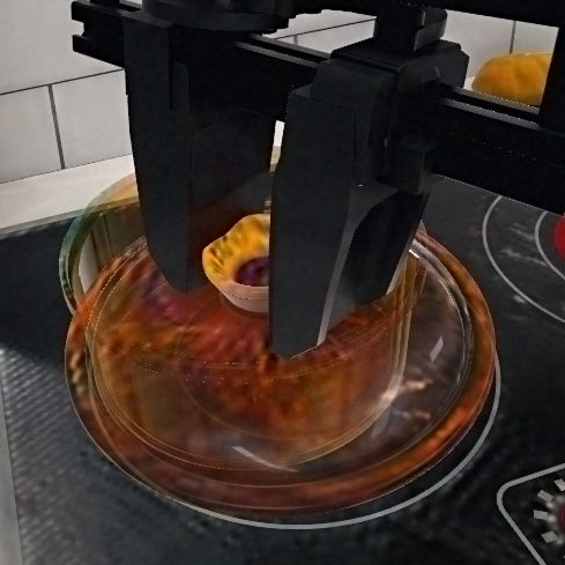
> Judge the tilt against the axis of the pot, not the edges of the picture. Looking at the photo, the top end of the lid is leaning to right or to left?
left
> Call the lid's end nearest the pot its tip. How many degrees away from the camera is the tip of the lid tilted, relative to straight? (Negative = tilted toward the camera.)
3°
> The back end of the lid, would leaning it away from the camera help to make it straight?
Yes
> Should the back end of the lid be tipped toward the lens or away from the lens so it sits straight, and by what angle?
Away from the lens, 3°
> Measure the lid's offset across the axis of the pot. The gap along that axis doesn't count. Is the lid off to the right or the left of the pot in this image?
The right
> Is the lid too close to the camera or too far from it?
Too close
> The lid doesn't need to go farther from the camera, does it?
Yes, it does.
